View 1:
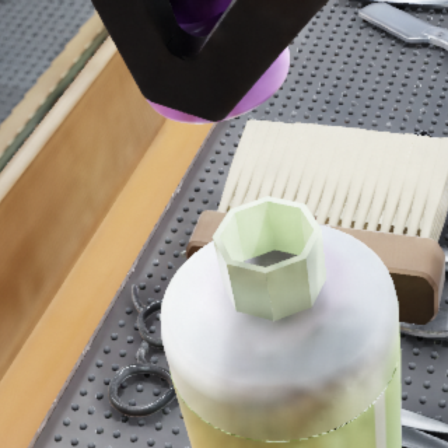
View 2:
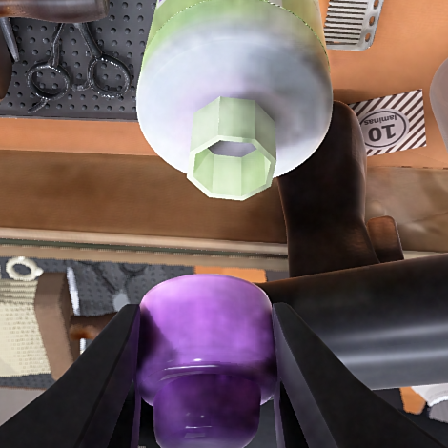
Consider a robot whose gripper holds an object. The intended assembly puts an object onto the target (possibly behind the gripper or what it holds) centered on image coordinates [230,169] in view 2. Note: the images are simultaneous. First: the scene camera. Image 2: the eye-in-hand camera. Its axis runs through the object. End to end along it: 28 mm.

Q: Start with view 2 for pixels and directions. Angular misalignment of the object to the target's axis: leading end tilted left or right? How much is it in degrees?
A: Left, 4.8°
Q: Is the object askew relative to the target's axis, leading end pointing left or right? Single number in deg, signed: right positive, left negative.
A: -4.8
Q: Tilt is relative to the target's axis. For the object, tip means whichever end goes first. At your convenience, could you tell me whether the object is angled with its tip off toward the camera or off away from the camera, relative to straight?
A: Toward
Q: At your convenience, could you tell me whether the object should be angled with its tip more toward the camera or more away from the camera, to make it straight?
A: Away
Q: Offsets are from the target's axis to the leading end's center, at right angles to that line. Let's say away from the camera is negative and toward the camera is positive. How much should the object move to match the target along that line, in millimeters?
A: +7.1 mm
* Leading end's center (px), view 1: (217,76)
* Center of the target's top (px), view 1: (266,232)
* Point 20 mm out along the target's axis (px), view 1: (255,156)
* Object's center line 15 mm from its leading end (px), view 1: (196,7)
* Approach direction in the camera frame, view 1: [0.11, 0.71, 0.70]
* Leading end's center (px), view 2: (205,306)
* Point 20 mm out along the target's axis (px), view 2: (228,233)
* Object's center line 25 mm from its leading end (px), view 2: (208,431)
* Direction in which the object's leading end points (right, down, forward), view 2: [-0.01, -0.74, 0.67]
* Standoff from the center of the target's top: 3.44 cm
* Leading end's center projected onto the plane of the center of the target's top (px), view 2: (213,189)
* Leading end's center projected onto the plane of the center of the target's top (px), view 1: (241,214)
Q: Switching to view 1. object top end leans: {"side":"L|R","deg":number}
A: {"side":"L","deg":5.7}
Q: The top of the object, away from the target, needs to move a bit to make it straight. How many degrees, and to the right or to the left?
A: 5.7° to the right
